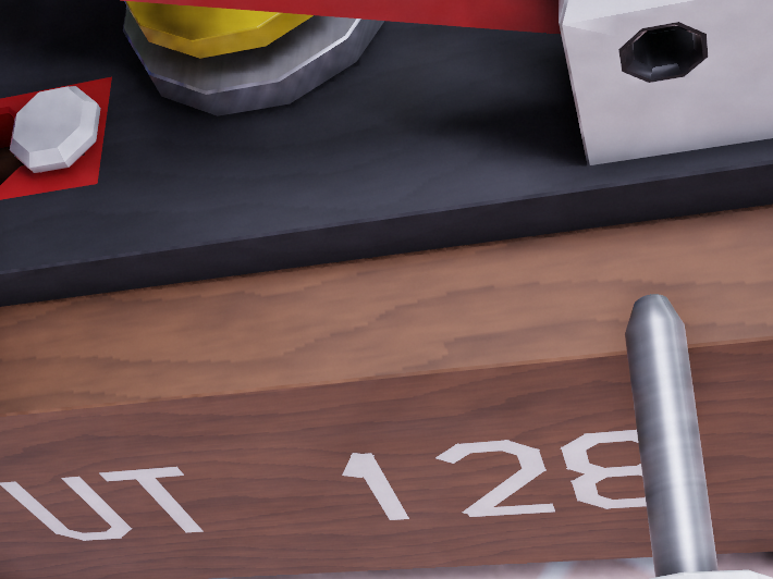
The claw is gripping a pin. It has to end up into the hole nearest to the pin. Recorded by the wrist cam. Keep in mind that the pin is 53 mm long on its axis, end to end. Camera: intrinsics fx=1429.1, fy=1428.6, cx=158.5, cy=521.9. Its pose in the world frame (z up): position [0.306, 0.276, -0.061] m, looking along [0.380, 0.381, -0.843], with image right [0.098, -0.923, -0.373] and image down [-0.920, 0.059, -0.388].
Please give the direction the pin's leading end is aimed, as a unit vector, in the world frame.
[0.98, 0.07, 0.17]
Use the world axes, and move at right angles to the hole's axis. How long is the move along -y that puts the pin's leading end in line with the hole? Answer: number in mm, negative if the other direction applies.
2
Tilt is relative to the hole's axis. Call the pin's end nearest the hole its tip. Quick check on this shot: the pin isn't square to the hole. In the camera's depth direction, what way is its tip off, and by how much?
Toward the camera, 10°
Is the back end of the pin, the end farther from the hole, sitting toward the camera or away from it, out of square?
Away from it
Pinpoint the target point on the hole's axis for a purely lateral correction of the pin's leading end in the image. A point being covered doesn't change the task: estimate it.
(674, 312)
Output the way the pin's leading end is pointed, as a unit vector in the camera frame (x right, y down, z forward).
[-0.03, -0.97, 0.25]
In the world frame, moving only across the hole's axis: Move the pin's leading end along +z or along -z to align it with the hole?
-z
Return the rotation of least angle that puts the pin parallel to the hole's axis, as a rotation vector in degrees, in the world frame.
[0, 10, -4]
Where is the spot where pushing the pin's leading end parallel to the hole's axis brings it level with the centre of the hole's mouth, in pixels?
(640, 37)
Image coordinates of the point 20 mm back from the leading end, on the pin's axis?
(679, 517)
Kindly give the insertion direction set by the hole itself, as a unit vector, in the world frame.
[1.00, 0.00, 0.00]
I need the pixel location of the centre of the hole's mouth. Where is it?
(663, 52)
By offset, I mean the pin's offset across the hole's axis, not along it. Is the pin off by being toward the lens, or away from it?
Toward the lens, 3 mm.
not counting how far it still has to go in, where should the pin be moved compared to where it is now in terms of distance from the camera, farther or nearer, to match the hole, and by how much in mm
farther, 3 mm
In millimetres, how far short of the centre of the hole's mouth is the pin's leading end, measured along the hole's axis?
29 mm
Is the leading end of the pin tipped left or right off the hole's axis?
Left
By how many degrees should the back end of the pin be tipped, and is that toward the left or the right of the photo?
5°, toward the left.
